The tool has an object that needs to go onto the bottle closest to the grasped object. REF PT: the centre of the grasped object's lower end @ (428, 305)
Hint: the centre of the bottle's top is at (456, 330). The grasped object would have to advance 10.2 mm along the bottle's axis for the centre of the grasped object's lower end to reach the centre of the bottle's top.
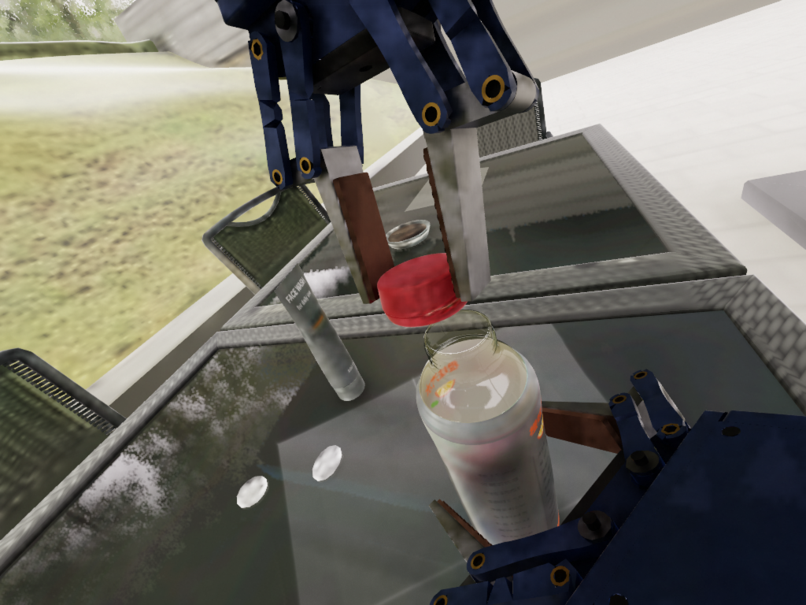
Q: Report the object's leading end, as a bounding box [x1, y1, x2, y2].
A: [389, 286, 470, 329]

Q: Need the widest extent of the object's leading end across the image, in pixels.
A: 84

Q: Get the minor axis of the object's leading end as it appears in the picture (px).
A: 36

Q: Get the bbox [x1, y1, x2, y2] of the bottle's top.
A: [423, 309, 491, 355]

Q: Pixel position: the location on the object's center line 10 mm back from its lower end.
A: (422, 285)

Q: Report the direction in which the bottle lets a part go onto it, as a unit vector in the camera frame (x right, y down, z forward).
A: [0.32, 0.80, 0.51]

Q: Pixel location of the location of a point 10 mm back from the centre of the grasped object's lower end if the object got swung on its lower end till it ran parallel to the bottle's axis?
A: (422, 287)

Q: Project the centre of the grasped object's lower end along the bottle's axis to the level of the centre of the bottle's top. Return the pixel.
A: (435, 323)

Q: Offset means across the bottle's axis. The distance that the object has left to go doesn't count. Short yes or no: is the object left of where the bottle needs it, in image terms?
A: Yes

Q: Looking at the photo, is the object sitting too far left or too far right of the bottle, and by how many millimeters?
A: Too far left, 8.0 mm

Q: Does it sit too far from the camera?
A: Yes.

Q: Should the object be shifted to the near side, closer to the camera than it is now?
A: Yes

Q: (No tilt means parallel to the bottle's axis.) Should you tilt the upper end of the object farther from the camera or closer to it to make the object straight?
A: closer

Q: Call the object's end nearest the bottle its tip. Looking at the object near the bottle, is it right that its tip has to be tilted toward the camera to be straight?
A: No
